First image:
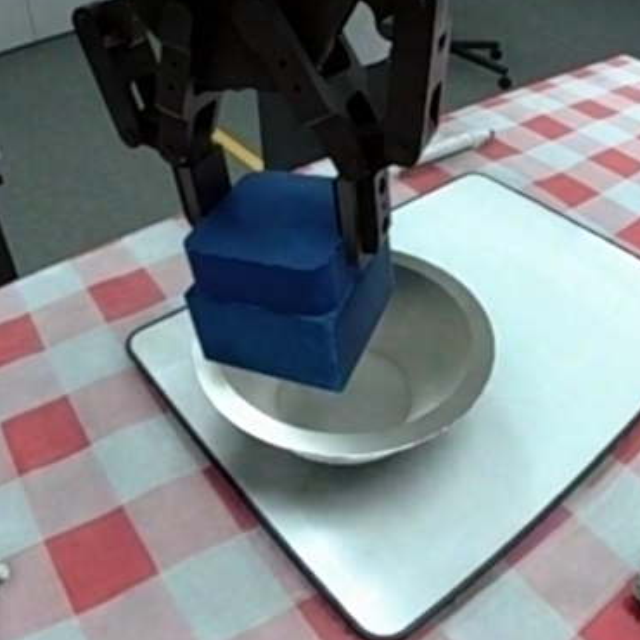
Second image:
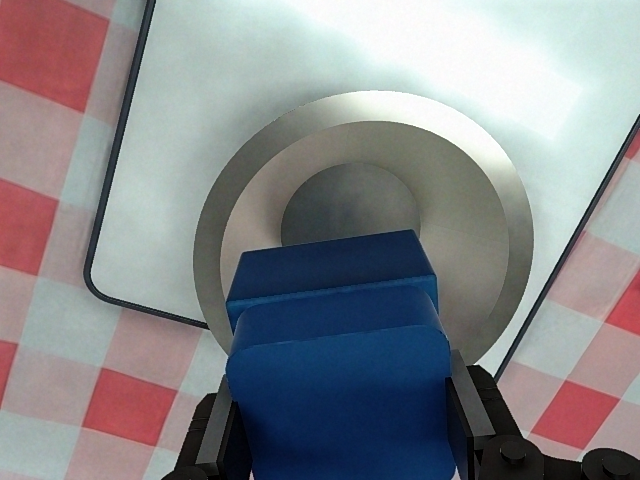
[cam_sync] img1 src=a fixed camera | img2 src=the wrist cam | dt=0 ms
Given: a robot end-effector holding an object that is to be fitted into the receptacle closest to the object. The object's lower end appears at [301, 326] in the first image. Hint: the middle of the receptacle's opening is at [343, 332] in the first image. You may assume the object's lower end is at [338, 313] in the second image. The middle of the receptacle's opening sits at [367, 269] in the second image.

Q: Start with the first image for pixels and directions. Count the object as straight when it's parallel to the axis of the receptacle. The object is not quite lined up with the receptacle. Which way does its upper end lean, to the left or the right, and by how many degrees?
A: To the left, 6°

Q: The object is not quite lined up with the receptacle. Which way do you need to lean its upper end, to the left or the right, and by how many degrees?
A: To the right, 6°

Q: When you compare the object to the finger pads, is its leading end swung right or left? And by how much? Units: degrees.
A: left, 1°

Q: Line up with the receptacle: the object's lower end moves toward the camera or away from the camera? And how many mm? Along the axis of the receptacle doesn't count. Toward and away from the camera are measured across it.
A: away, 5 mm

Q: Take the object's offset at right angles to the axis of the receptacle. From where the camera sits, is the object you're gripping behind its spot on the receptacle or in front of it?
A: In front
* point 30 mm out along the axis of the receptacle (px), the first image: [344, 279]
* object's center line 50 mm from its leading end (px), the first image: [283, 231]
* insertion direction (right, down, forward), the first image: [0.07, 0.81, 0.59]
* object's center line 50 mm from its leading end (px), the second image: [345, 403]
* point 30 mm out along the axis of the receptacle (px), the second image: [383, 304]
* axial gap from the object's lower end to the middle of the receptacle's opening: 9 mm
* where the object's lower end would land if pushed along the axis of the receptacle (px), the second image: [335, 302]
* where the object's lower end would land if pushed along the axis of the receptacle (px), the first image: [302, 341]
